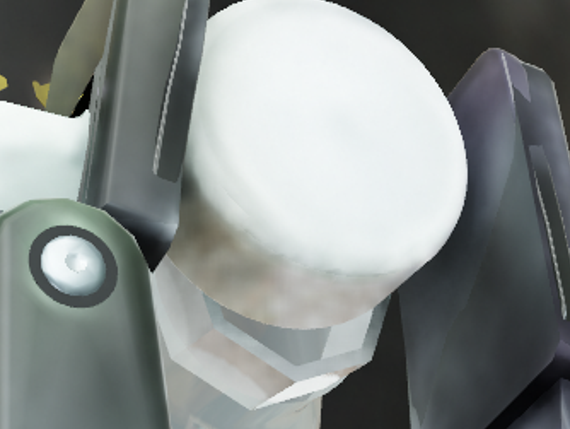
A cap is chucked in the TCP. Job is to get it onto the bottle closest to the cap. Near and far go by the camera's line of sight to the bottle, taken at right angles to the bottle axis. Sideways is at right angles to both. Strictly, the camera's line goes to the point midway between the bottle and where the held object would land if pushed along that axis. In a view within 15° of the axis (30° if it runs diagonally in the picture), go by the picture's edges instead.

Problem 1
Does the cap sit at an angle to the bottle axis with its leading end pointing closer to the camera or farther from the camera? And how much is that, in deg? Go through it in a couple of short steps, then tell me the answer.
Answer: If it were straight, the cap would be seen about 42° from end-on
It's seen about 38° from end-on
Its rear end leans 42 - 38 = 4° closer to the camera, so its leading end points farther from the camera
So: farther, 4°

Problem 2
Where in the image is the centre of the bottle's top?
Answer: [292, 258]

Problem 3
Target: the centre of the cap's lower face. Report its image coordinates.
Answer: [277, 183]

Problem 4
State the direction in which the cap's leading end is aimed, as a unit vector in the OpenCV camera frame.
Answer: [-0.43, 0.57, 0.70]

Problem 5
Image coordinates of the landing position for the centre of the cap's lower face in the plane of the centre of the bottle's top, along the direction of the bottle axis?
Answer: [256, 200]
